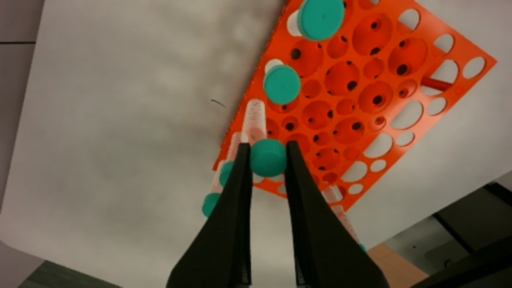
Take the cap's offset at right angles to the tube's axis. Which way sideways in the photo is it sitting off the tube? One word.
right

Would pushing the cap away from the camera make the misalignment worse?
Yes

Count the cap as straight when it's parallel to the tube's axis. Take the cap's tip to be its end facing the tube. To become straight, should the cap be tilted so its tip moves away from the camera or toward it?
It should be tilted so its tip moves away from the camera.

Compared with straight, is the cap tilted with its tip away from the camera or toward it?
It's tilted with its tip toward the camera.
